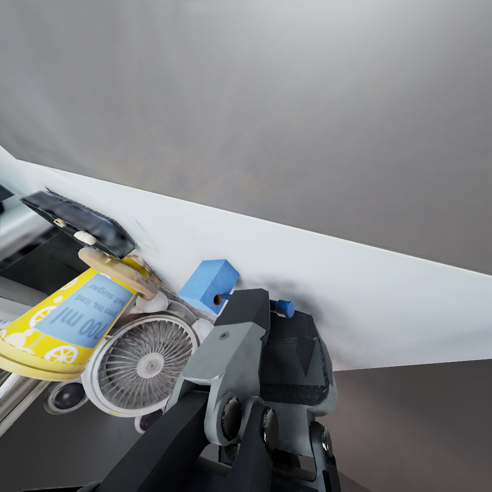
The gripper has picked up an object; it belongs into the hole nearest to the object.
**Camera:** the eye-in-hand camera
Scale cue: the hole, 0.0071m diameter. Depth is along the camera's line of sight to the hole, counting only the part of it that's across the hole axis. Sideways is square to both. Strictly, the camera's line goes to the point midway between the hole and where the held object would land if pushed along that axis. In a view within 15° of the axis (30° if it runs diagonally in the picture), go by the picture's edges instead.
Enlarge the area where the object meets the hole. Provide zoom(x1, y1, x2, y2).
zoom(170, 240, 270, 340)
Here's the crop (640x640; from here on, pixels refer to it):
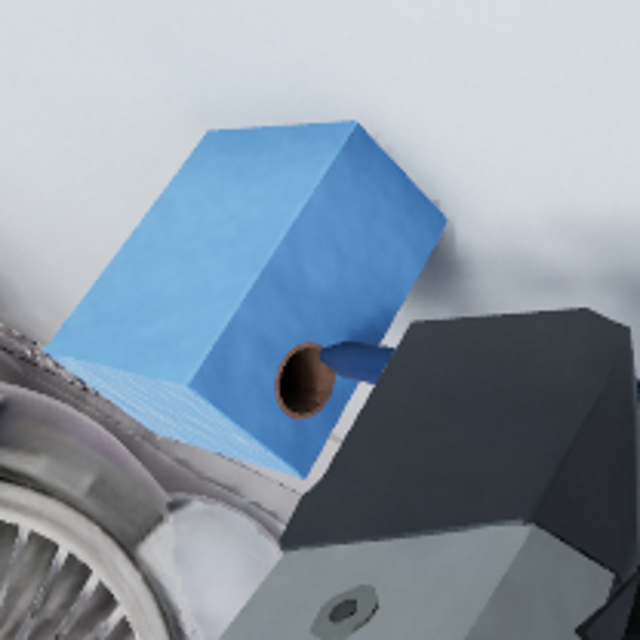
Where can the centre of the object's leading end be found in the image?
(324, 354)
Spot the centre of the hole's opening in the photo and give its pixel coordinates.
(305, 380)
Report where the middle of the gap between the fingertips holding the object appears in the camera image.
(551, 360)
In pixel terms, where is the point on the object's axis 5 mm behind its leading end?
(352, 360)
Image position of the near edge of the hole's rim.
(279, 375)
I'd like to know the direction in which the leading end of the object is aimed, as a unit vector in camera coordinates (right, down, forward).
[-0.72, 0.08, 0.69]
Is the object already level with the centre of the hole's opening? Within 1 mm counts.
yes
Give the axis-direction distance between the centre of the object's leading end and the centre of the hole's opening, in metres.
0.0004
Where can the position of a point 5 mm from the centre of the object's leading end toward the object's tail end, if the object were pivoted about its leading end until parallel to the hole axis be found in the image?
(352, 359)
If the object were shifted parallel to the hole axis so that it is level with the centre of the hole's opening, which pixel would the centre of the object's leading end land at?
(322, 354)
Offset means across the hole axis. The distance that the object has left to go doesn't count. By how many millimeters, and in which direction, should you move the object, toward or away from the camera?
1.5 mm toward the camera
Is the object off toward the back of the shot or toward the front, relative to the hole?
Toward the back
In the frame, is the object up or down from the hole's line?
It's up from the line in the frame.
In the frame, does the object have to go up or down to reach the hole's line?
It has to go down in the frame.
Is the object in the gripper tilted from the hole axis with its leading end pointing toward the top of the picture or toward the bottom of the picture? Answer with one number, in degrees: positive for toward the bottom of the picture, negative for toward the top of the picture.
-1
